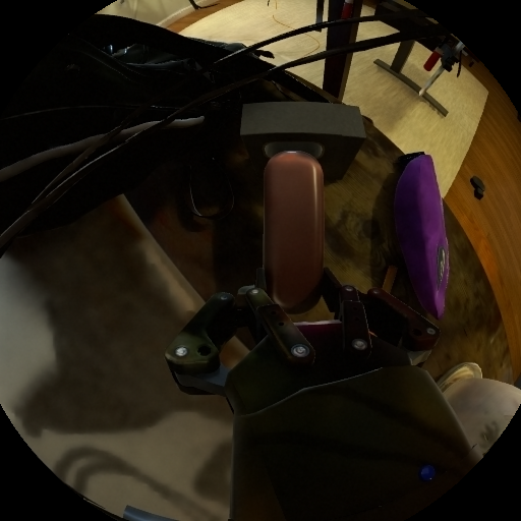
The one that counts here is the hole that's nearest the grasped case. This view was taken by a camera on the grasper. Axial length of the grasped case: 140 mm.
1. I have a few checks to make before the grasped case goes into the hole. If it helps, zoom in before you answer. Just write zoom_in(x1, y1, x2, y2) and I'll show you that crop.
zoom_in(180, 80, 490, 390)
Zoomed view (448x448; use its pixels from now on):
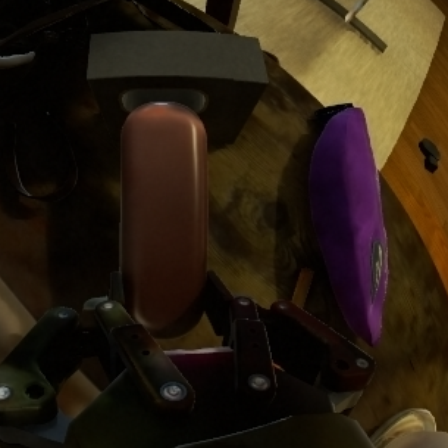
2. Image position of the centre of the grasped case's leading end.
[163, 105]
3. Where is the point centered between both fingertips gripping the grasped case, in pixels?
[162, 284]
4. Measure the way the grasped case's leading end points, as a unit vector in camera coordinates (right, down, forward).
[0.01, -1.00, -0.10]
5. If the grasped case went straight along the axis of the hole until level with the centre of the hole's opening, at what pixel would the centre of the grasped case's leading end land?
[162, 91]
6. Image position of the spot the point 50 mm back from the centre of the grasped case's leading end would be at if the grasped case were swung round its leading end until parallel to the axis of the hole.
[163, 183]
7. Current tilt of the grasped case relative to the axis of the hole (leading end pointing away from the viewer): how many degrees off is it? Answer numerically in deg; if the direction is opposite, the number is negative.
-6
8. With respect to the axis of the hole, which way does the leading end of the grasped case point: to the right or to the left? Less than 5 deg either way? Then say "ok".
ok
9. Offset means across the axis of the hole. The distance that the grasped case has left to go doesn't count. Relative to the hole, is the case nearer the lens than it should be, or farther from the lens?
Nearer
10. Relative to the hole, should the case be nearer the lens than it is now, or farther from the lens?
Farther
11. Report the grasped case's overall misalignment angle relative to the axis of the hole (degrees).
6 deg
